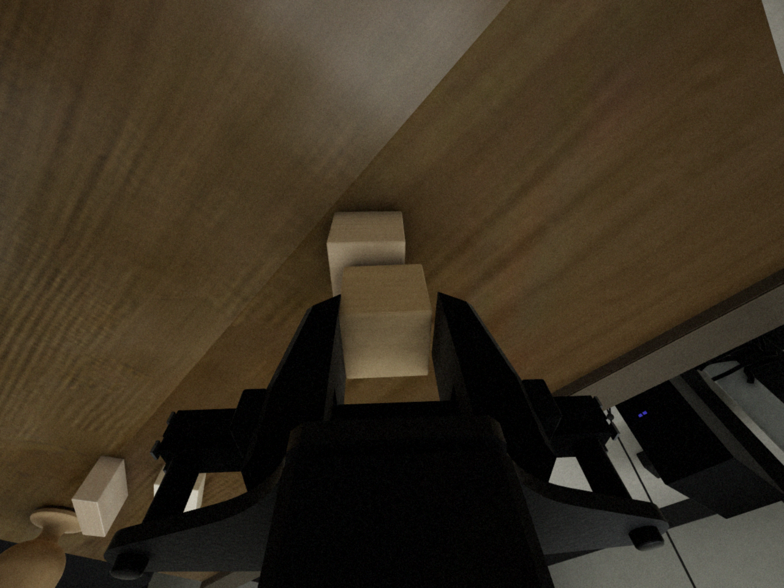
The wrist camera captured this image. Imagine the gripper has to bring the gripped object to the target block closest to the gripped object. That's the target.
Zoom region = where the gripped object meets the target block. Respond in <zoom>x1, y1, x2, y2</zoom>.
<zoom>280, 150, 480, 350</zoom>
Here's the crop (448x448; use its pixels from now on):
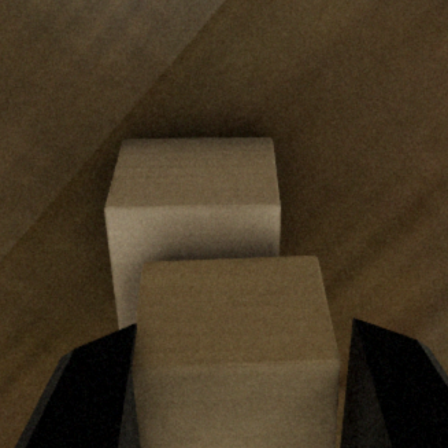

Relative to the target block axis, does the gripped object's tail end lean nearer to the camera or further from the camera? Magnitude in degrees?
Nearer, 0.9 degrees

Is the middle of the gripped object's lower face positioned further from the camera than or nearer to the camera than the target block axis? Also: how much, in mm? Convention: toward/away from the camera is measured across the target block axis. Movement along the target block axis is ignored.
Further, 7.0 mm

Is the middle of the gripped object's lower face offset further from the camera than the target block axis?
Yes

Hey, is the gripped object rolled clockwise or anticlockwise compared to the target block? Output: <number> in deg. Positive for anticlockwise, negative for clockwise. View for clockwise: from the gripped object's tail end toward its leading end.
1.1

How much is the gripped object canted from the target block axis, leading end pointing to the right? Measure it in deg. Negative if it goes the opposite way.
-0.9

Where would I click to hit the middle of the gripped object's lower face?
(233, 328)

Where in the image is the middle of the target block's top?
(196, 282)

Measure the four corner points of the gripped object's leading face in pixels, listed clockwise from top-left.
(142, 260), (317, 253), (312, 387), (158, 394)

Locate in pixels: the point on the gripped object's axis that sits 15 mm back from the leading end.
(235, 384)

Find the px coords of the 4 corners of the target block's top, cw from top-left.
(102, 207), (281, 205), (278, 347), (120, 349)

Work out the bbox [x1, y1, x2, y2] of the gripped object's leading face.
[142, 253, 317, 394]

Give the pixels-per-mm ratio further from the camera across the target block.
5.0

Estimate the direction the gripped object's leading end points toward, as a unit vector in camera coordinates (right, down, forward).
[-0.04, -0.58, 0.82]

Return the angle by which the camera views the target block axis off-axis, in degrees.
33.2 degrees

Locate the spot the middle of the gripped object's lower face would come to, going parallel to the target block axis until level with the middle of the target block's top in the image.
(233, 316)
